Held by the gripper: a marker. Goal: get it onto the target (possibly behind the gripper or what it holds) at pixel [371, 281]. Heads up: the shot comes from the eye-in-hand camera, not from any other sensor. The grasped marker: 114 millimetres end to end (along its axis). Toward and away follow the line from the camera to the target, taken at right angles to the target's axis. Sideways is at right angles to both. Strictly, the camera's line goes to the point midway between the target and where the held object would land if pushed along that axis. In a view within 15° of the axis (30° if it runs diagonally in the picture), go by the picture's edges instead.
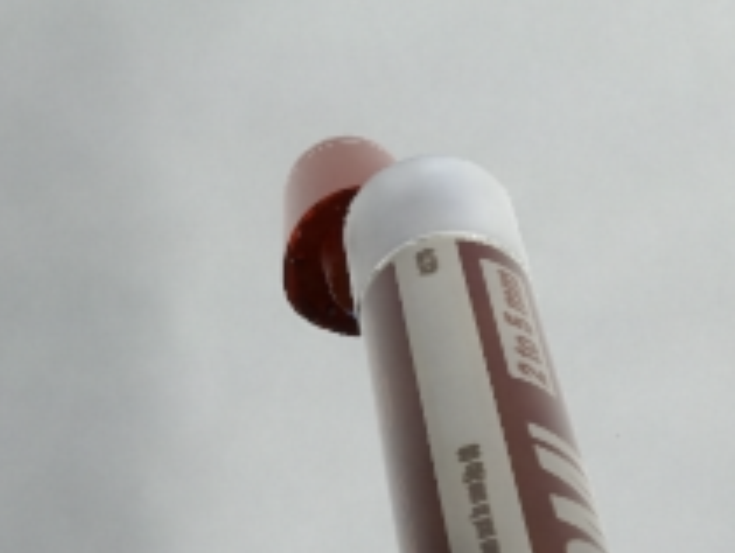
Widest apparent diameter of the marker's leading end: 171 px
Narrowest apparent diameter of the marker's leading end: 147 px

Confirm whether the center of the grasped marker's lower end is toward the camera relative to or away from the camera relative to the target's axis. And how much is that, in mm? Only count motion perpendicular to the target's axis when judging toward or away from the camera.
7.1 mm toward

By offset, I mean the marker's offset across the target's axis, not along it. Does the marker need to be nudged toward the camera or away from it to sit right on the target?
Away from it
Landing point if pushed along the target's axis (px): (417, 201)

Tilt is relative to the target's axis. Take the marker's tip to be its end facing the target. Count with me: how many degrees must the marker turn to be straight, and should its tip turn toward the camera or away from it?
8 degrees, away from the camera.

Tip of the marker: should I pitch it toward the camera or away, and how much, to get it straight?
Away, 8°
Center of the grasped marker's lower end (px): (428, 229)
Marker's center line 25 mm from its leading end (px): (458, 358)

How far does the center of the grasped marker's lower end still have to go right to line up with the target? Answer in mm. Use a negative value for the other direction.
-7.5

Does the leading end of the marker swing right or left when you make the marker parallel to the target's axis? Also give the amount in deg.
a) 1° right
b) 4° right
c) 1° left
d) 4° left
d

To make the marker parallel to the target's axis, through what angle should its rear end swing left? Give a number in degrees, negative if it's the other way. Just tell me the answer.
-4
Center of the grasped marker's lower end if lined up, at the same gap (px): (381, 311)
